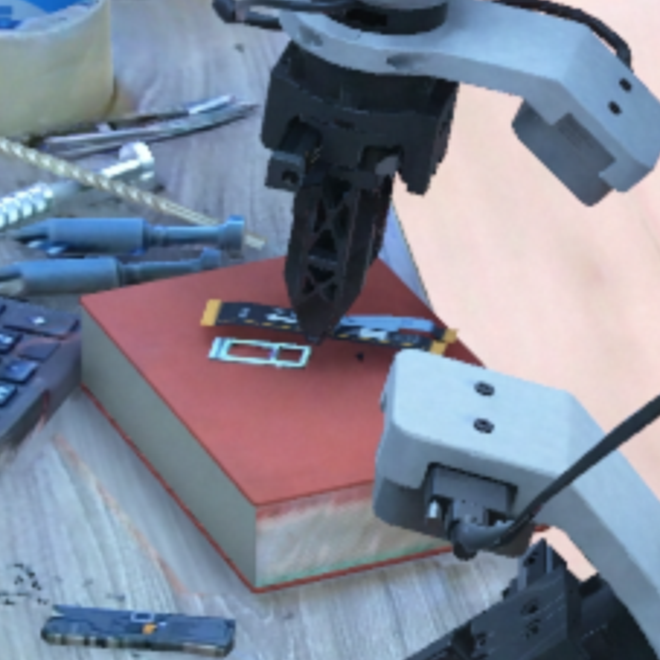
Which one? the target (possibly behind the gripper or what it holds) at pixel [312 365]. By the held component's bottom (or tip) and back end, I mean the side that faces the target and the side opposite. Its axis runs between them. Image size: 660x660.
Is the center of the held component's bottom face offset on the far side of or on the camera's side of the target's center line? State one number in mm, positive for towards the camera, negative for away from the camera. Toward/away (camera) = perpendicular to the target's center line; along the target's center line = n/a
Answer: -8.8
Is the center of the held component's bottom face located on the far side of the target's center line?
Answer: yes
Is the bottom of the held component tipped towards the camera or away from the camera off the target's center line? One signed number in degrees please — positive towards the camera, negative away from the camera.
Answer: 0
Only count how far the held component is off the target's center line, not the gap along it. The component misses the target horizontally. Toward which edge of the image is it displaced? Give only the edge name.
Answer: right
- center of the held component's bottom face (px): x=326, y=331
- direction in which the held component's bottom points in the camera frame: [-0.01, 0.86, 0.52]
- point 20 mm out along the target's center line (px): x=312, y=317
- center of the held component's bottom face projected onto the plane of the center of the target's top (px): x=326, y=353
